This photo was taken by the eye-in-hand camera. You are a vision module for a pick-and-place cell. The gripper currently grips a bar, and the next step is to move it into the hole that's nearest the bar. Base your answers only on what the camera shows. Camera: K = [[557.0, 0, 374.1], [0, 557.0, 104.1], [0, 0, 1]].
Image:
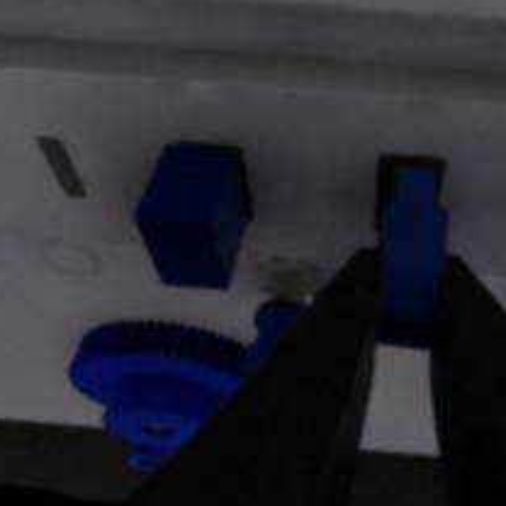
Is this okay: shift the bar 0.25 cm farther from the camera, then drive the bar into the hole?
Not yet. Twist the bar 5° counterclockwise, as seen from its rear end. Then make that move, and slide it straight in.
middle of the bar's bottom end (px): [407, 192]
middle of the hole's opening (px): [407, 198]
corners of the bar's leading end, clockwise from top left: [399, 158], [435, 163], [415, 222], [383, 217]
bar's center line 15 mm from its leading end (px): [405, 266]
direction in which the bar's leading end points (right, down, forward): [0.07, -0.69, 0.72]

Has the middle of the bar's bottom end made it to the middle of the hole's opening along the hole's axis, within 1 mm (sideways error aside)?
yes
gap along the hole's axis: 0.05 cm
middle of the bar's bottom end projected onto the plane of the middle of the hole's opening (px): [408, 190]
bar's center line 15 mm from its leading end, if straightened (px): [406, 265]
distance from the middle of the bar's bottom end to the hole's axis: 0.25 cm
